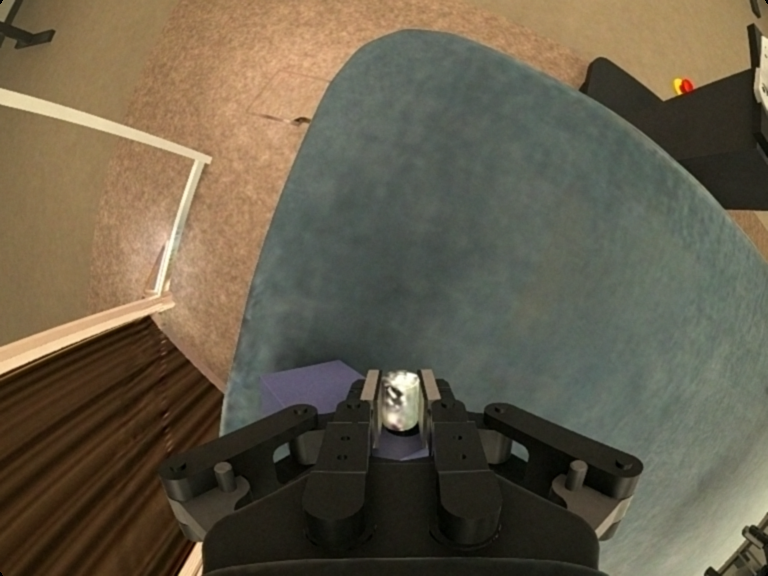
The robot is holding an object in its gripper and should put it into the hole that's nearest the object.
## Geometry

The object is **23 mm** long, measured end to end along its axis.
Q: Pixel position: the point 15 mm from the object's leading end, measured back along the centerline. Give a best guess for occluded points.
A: (400, 393)
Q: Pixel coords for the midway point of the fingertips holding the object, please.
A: (400, 394)
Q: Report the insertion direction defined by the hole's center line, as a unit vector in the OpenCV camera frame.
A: [-0.06, 0.98, 0.19]
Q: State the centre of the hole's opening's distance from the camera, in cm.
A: 16.1 cm
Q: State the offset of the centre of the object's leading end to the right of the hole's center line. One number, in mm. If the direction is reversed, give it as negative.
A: -2.1
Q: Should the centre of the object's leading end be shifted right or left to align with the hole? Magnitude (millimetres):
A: 2.1 mm right
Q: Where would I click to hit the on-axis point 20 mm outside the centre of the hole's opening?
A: (407, 389)
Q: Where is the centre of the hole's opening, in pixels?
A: (403, 425)
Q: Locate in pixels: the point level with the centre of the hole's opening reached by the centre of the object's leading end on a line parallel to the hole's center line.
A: (399, 426)
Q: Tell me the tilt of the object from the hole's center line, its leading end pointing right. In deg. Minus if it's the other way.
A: 3.6
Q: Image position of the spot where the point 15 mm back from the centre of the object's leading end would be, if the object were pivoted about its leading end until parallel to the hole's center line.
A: (402, 392)
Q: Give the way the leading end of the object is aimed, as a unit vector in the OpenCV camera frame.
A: [0.01, 0.96, 0.27]
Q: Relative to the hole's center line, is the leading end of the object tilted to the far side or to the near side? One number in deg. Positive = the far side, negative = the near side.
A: 5.5
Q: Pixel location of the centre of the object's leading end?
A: (400, 419)
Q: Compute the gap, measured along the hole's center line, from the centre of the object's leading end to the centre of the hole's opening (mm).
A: 3.8
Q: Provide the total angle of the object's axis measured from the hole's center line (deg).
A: 6.5
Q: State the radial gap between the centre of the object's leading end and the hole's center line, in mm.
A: 2.3
